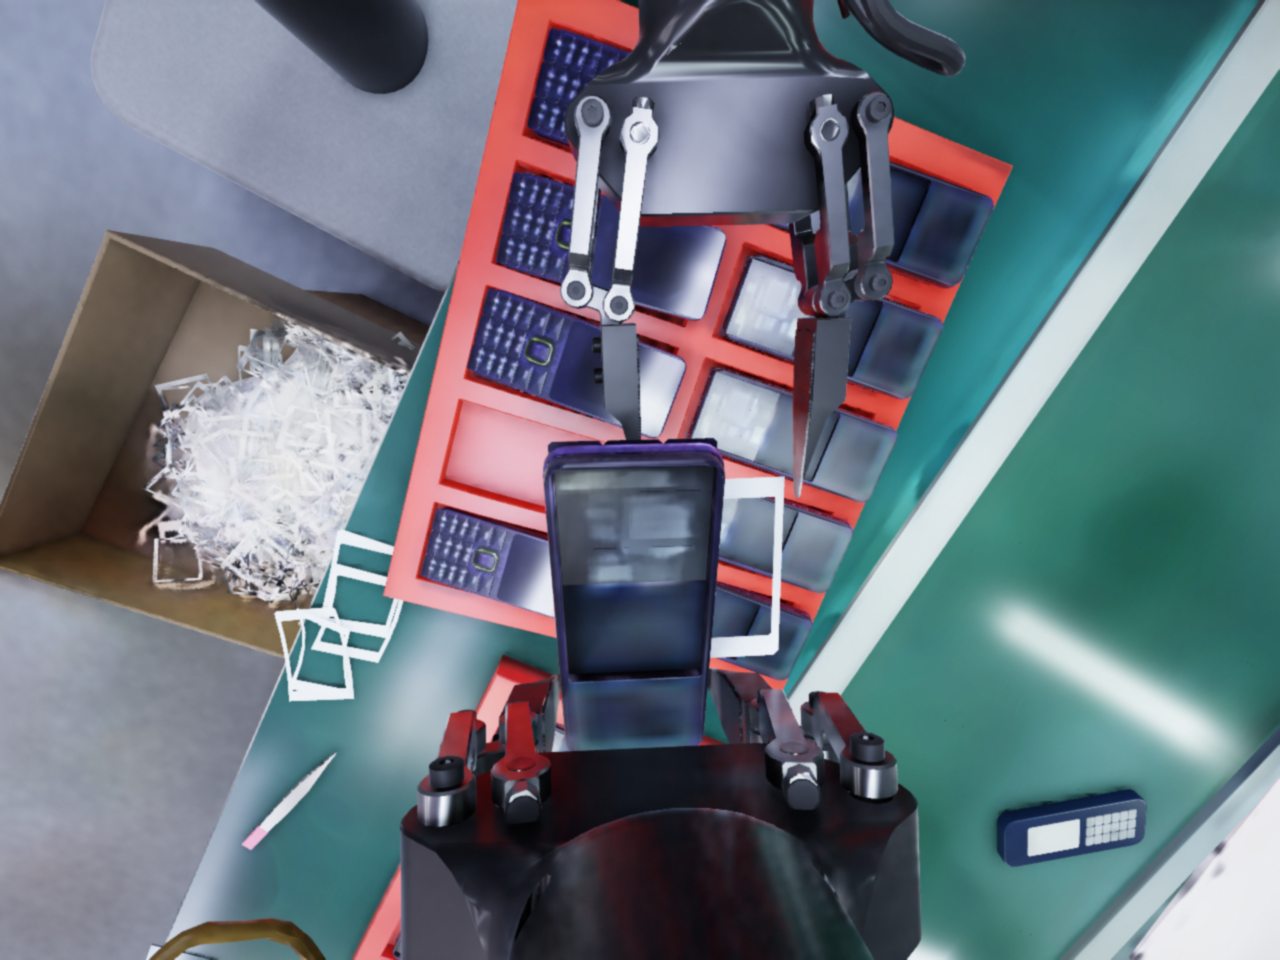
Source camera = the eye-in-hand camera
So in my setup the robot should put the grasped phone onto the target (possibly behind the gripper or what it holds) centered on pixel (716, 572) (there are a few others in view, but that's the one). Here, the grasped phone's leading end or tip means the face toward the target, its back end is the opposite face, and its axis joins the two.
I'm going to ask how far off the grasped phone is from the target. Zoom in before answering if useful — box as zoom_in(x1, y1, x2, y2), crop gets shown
zoom_in(390, 340, 910, 860)
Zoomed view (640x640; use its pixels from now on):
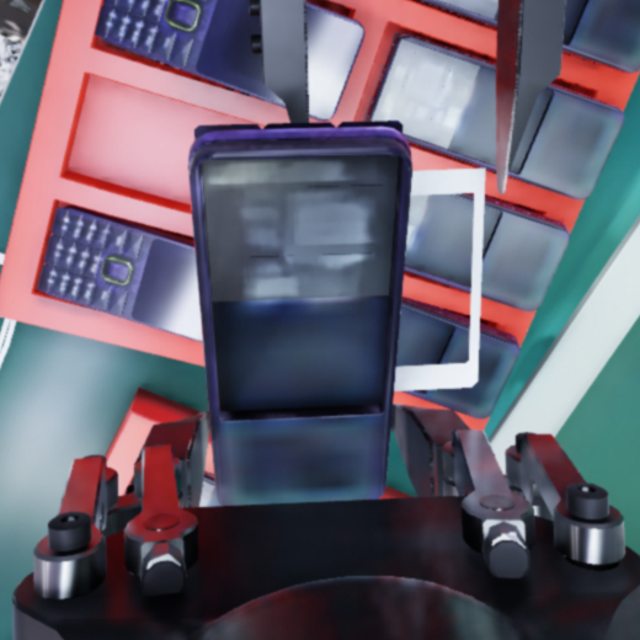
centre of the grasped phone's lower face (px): (299, 325)
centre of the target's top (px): (401, 285)
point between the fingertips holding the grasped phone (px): (299, 415)
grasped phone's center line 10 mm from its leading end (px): (301, 350)
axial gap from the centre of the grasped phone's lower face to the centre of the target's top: 1.56 cm
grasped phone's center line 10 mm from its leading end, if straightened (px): (300, 343)
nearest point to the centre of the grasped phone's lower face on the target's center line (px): (411, 309)
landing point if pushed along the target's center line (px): (297, 301)
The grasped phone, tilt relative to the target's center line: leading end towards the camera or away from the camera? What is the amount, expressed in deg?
towards, 13.1°
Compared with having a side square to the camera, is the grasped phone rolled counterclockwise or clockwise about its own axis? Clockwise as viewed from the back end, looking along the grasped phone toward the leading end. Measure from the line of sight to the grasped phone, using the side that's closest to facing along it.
clockwise
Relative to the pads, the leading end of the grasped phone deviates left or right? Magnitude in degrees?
right, 0.2°
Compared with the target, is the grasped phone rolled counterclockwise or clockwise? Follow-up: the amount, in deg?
clockwise, 1.2°
